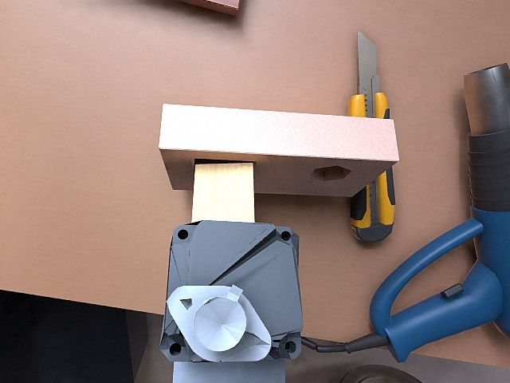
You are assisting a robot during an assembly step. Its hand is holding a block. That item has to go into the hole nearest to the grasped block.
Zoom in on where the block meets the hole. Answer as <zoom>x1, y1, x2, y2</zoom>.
<zoom>140, 110, 290, 260</zoom>
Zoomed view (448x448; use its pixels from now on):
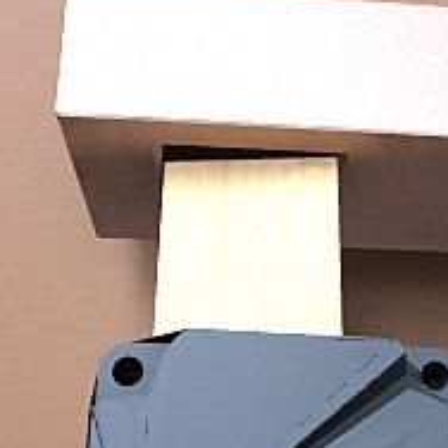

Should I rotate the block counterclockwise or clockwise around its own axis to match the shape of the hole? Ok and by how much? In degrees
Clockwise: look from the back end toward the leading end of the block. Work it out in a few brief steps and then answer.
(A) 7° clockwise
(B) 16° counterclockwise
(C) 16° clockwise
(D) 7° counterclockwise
Across its leading end, its midline runs from (173, 191) to (338, 186)
Matched to the hole, that would run from (172, 185) to (337, 192)
So it's rolled about 7° counterclockwise
Answer: A

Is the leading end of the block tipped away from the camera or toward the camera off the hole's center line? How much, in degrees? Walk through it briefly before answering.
Leading end at (256, 189)
30 mm back along its center line: (254, 306)
If it were straight, that would be at (252, 313)
The difference has a component of 5.4 px toward the camera
At about 1.14 px/mm, that's 5.4 / 1.14 = 4.7 mm
Its back end leans asin(4.7 / 30) = 9° that way, so its leading end points away from the camera
Answer: away, 9°

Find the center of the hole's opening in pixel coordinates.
(248, 175)

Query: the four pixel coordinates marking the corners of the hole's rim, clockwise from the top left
(151, 143), (348, 153), (332, 203), (158, 195)

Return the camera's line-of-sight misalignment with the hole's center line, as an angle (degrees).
68°

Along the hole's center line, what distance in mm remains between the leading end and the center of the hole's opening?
3.4 mm

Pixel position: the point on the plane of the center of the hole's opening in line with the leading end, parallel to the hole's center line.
(256, 175)
